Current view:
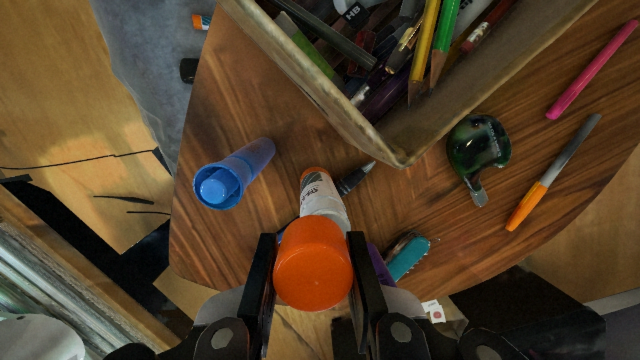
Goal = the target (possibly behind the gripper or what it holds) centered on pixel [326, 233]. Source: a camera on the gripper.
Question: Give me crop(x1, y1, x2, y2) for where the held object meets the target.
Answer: crop(250, 180, 380, 310)
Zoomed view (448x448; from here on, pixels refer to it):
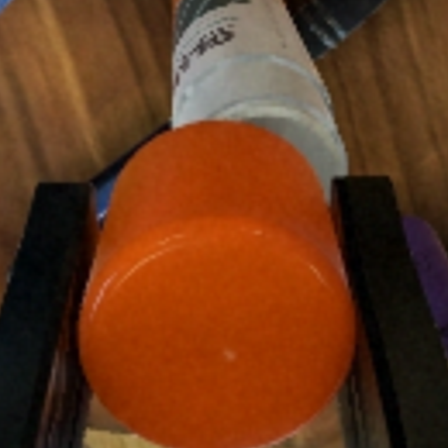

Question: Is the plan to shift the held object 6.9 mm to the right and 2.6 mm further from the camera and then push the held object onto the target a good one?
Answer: Yes. It's already straight, so go ahead.
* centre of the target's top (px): (264,183)
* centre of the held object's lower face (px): (218,219)
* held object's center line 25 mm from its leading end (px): (224,346)
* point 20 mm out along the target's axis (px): (284,264)
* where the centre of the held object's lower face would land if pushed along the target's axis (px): (213,176)
